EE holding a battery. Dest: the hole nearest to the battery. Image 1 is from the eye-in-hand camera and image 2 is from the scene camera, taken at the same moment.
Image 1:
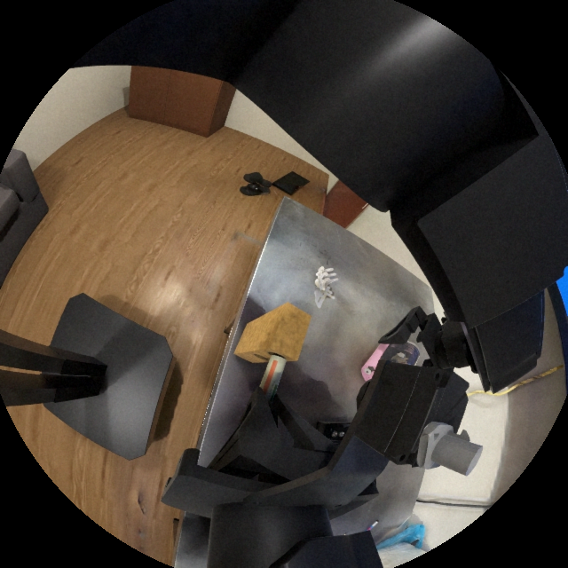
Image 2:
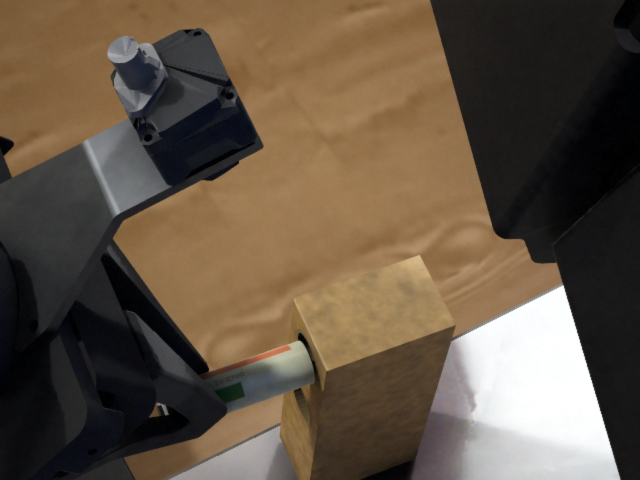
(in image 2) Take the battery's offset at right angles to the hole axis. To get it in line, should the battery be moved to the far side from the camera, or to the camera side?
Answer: To the far side from the camera, 2.0 mm.
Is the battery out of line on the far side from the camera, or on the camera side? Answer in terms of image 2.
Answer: On the camera side, 2.0 mm.
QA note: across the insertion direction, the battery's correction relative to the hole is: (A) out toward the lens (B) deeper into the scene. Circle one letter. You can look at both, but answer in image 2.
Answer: B
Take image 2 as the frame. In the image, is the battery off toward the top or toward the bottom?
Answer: Bottom
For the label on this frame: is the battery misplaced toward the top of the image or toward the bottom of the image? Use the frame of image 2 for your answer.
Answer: Bottom
